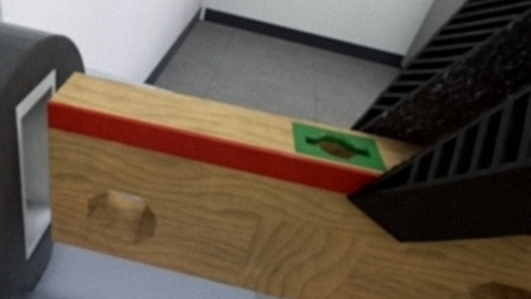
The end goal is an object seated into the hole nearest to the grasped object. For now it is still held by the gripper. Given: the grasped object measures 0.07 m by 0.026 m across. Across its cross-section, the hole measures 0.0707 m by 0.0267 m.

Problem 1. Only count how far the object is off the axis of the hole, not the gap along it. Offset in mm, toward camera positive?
6.1 mm
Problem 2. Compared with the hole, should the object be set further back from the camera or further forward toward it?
Further back
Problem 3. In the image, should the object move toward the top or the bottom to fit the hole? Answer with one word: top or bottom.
bottom
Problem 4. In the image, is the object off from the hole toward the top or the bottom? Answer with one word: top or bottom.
top
